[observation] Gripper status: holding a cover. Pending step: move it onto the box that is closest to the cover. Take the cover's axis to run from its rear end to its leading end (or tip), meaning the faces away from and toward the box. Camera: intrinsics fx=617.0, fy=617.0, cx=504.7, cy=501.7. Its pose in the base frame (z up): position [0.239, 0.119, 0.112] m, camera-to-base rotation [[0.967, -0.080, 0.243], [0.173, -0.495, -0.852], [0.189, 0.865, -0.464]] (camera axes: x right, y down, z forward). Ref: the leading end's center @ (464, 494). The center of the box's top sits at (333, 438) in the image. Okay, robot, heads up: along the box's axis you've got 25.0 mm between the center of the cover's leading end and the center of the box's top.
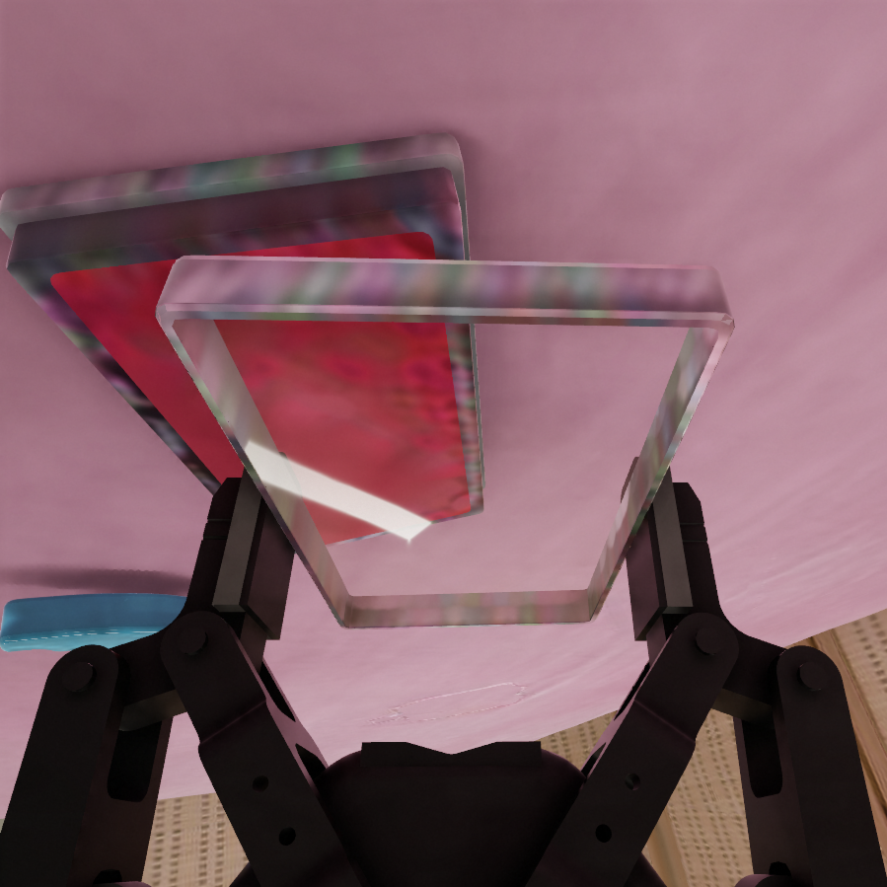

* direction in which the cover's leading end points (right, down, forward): [-0.01, -0.86, 0.51]
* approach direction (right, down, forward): [-0.19, -0.87, 0.46]
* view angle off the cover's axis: 58.4°
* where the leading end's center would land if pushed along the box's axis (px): (448, 408)

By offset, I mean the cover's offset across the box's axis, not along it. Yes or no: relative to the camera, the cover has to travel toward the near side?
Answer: No

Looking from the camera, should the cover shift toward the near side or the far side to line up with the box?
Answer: Far side

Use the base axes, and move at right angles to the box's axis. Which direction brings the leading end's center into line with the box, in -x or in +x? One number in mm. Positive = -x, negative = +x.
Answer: 28.5

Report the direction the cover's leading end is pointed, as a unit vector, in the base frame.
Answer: [0.19, -0.01, -0.98]

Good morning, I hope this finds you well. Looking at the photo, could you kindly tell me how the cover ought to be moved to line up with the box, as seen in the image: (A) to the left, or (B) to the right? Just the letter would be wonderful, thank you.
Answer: A

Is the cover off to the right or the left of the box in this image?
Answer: The right

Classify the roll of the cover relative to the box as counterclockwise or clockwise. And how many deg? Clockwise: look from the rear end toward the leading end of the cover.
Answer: clockwise, 2.9°

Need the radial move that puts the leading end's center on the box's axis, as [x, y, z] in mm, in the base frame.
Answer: [-28.5, -10.1, 0.0]

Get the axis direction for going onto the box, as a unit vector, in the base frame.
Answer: [0.00, 0.00, -1.00]

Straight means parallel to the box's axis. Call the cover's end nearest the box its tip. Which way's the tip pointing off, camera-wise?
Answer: Away from the camera.

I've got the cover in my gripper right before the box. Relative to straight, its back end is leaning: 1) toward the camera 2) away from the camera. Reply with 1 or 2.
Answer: 1
